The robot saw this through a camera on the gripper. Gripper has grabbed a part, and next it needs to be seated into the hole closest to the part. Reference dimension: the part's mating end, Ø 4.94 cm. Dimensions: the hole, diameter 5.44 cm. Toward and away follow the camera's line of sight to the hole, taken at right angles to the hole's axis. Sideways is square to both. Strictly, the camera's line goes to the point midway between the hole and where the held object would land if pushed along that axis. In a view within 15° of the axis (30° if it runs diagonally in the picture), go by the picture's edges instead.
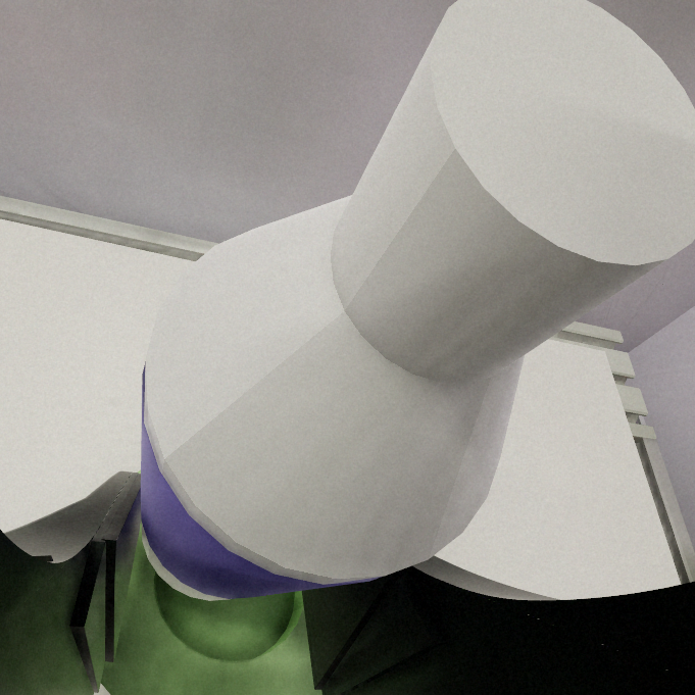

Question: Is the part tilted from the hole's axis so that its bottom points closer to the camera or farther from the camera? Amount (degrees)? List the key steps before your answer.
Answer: If it were straight, the part would be seen about 22° from end-on
It's seen about 14° from end-on
Its top leans 22 - 14 = 8° closer to the camera, so its bottom points farther from the camera
Answer: Farther, 8°
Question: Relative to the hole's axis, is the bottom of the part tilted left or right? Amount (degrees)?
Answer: Left, 5°
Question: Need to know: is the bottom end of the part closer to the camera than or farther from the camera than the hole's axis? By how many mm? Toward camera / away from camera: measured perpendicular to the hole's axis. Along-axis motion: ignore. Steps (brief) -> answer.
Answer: Bottom at [214, 528], hole at [232, 581]
Gap along the axis ≈ 8.2 mm
Pushed straight in, it lands at [210, 536]
Its miss has a component of 27.7 px farther from the camera
Scale that way ≈ 2.64 px/mm
Offset = 27.7 / 2.64 = 10.5 mm
Answer: Farther, 10.5 mm
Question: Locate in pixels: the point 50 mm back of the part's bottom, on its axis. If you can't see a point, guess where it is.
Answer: [246, 492]
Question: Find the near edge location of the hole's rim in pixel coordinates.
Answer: [192, 650]
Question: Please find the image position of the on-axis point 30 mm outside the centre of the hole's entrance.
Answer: [251, 557]
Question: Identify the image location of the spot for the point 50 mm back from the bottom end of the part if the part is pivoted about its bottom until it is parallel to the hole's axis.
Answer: [245, 459]
